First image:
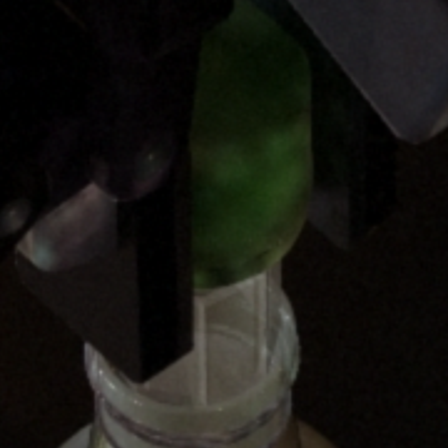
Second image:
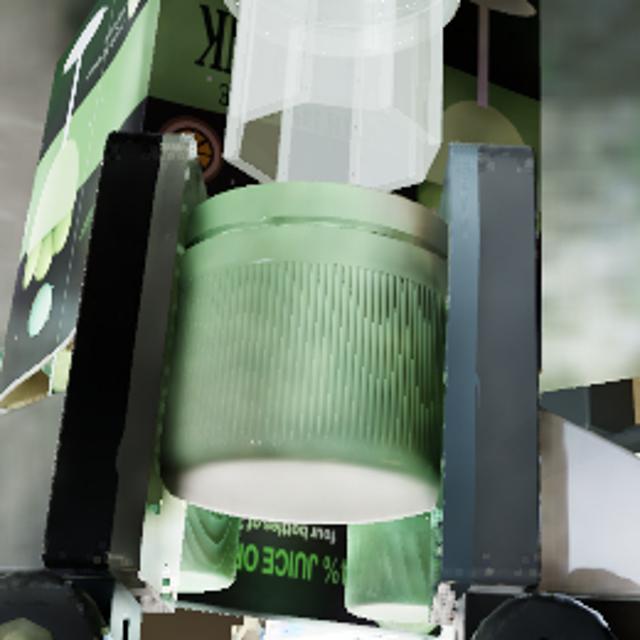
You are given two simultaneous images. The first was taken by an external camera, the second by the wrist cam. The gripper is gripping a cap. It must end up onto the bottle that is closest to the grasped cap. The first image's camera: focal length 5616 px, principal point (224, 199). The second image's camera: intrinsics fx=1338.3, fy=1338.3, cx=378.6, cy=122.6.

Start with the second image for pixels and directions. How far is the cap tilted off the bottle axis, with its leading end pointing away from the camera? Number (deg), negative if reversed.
-1

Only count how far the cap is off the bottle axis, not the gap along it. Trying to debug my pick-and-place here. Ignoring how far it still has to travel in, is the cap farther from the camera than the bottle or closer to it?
Farther

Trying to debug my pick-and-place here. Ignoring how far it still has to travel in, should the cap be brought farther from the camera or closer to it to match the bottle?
Closer
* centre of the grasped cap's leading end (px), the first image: (195, 200)
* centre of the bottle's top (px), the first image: (189, 234)
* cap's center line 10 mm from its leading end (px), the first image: (195, 144)
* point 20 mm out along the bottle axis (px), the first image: (186, 122)
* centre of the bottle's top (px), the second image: (330, 150)
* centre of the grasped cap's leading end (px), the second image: (319, 240)
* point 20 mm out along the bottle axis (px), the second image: (317, 356)
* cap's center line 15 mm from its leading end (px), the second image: (309, 401)
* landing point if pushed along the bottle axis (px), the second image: (325, 159)
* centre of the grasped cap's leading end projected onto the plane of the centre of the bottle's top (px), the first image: (196, 246)
